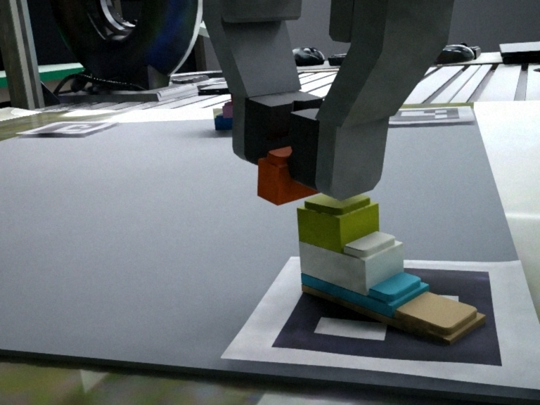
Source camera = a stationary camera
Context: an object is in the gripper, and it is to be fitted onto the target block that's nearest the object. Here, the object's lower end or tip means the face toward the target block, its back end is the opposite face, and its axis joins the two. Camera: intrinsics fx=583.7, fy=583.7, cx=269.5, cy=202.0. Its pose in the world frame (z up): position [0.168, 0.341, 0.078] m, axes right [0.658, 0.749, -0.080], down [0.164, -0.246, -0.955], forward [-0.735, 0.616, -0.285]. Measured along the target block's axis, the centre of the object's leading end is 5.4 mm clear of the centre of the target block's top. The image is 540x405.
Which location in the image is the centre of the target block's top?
(337, 198)
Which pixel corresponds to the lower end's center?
(314, 187)
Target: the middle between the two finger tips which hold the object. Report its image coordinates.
(302, 178)
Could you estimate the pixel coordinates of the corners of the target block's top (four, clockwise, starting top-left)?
(300, 200), (335, 188), (373, 196), (338, 209)
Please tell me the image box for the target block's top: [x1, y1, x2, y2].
[300, 188, 373, 209]
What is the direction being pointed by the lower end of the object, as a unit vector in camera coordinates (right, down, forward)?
[-0.04, 0.92, 0.39]
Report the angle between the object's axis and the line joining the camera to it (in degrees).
69
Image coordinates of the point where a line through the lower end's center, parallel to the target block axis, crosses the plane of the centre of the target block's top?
(315, 207)
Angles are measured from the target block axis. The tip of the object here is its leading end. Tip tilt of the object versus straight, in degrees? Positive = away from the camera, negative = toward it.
+6°
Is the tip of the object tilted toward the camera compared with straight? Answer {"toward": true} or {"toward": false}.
{"toward": false}
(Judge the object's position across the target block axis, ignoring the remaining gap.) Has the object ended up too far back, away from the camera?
No
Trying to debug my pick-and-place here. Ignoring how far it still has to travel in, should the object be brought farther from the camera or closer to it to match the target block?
Farther
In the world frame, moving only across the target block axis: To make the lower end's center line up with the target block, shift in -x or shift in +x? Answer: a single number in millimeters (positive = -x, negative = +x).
1
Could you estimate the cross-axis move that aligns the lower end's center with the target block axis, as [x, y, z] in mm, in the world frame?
[-0.6, 8.9, 0.0]
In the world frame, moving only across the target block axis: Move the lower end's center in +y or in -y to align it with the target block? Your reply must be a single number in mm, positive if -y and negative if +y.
-9
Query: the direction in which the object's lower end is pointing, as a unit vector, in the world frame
[-0.16, -0.02, -0.99]
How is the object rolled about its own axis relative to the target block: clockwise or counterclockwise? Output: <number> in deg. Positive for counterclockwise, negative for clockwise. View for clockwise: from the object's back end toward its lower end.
-1
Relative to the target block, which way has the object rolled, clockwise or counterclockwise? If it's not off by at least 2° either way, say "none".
none
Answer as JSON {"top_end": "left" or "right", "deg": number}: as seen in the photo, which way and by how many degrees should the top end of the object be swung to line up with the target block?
{"top_end": "left", "deg": 7}
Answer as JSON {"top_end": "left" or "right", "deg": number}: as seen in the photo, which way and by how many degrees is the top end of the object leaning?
{"top_end": "right", "deg": 7}
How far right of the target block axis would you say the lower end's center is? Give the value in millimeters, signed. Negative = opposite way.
-6
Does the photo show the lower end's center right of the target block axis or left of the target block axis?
left
